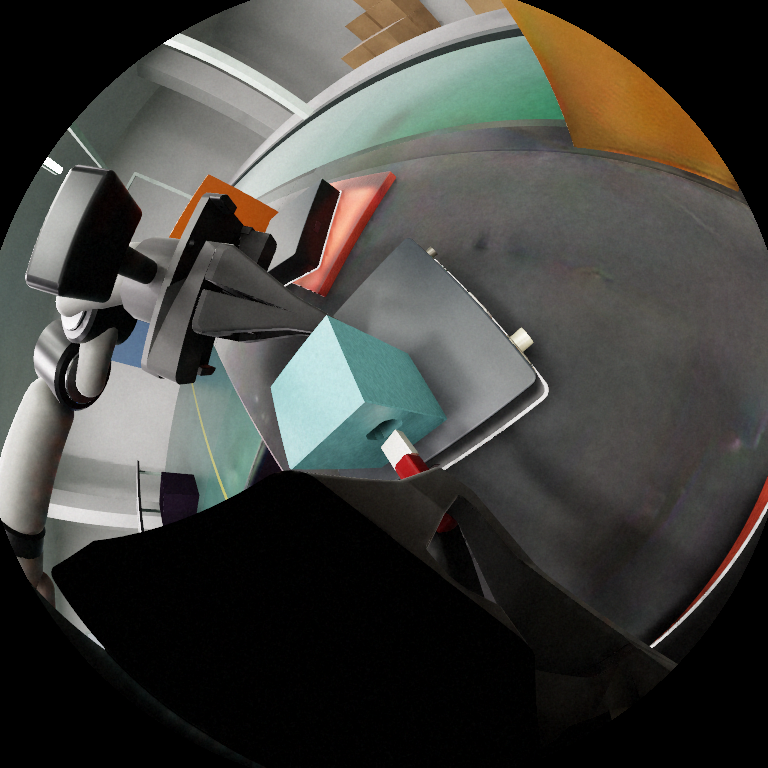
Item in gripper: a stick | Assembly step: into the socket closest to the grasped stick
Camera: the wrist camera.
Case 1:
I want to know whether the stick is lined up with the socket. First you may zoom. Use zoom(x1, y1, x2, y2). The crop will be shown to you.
zoom(340, 410, 460, 530)
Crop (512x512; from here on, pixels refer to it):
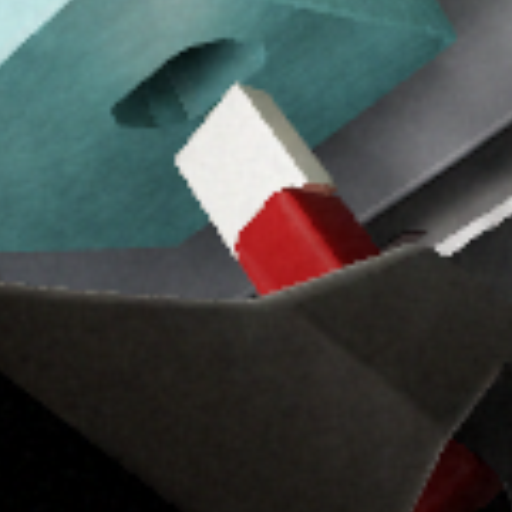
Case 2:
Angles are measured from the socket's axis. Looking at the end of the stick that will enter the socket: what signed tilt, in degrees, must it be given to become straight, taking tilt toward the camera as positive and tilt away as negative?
16.4°
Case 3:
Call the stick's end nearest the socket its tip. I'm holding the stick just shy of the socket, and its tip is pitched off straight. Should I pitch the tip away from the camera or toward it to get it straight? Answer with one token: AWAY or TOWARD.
TOWARD
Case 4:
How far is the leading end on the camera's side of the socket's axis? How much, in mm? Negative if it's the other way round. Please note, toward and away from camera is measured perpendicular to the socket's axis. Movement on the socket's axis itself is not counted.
0.5
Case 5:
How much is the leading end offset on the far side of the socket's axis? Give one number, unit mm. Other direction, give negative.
-0.5
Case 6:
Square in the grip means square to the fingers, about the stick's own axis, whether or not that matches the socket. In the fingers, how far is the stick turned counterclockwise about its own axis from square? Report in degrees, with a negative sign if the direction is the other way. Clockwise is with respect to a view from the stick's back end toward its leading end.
-0.1
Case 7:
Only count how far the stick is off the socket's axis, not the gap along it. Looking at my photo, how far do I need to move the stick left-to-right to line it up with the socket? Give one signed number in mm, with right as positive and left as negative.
-0.8 mm
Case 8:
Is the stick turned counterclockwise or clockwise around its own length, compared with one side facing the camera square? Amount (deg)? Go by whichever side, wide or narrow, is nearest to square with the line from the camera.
Counterclockwise, 27.6°
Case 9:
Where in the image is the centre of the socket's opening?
(189, 85)
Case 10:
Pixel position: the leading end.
(219, 125)
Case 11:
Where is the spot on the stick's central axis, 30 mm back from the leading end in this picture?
(442, 446)
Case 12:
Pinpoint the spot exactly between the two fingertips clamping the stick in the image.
(435, 353)
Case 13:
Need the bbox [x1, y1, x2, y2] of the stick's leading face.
[172, 80, 267, 167]
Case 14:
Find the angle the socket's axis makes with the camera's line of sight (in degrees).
67.0°
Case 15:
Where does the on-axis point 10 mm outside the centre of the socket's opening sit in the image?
(243, 199)
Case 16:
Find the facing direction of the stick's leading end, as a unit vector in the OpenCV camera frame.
[-0.43, -0.53, 0.73]
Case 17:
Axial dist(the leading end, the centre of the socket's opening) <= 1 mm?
No
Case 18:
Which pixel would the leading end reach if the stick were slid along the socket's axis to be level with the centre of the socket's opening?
(197, 78)
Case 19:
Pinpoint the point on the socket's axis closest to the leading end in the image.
(211, 132)
